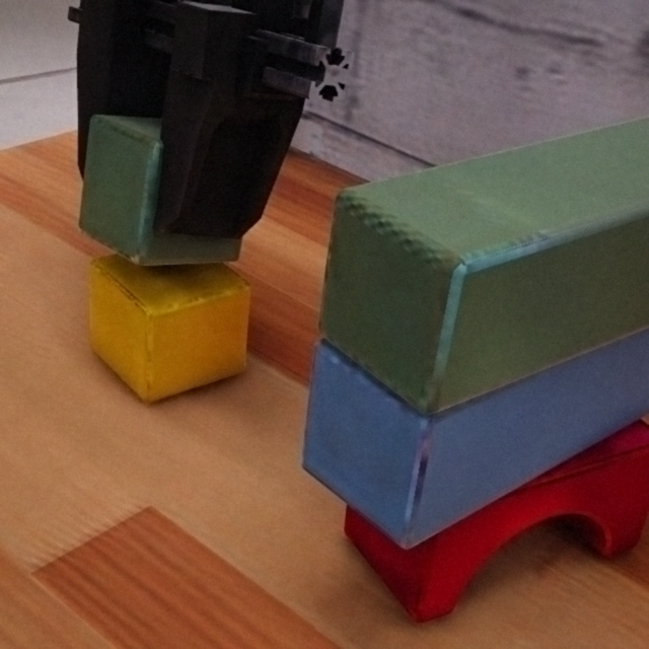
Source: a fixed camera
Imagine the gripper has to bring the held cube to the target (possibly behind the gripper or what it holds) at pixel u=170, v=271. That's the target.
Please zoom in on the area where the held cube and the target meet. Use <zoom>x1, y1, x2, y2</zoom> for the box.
<zoom>0, 100, 330, 430</zoom>
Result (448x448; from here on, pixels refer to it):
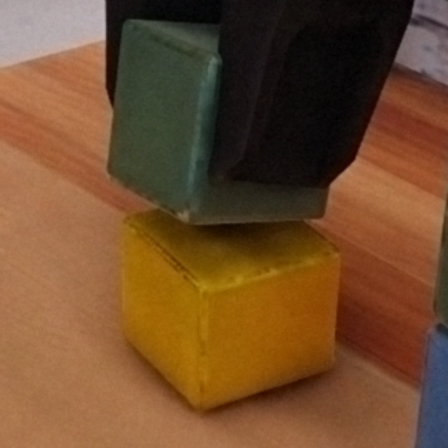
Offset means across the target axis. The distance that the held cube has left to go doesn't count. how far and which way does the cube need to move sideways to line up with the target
3 mm right
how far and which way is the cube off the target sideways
3 mm left
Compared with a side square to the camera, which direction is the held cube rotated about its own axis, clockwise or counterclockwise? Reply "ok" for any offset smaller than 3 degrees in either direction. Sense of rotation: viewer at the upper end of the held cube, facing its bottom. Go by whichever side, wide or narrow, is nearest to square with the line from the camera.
Counterclockwise
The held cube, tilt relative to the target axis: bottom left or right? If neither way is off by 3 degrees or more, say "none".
Left
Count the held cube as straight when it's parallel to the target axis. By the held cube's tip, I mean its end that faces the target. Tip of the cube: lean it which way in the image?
Right
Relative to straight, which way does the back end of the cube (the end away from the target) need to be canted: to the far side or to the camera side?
Camera side
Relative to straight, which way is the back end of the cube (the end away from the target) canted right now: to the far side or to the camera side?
Far side
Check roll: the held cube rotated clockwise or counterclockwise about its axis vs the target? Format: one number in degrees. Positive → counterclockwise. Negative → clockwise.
2
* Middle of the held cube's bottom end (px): (215, 200)
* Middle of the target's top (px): (231, 232)
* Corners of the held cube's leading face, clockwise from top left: (101, 179), (239, 176), (328, 221), (187, 227)
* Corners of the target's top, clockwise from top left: (118, 214), (257, 180), (345, 250), (202, 290)
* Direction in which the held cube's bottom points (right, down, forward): [-0.18, 0.94, 0.29]
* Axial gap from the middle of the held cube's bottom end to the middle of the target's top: 6 mm
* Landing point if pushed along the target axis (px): (214, 231)
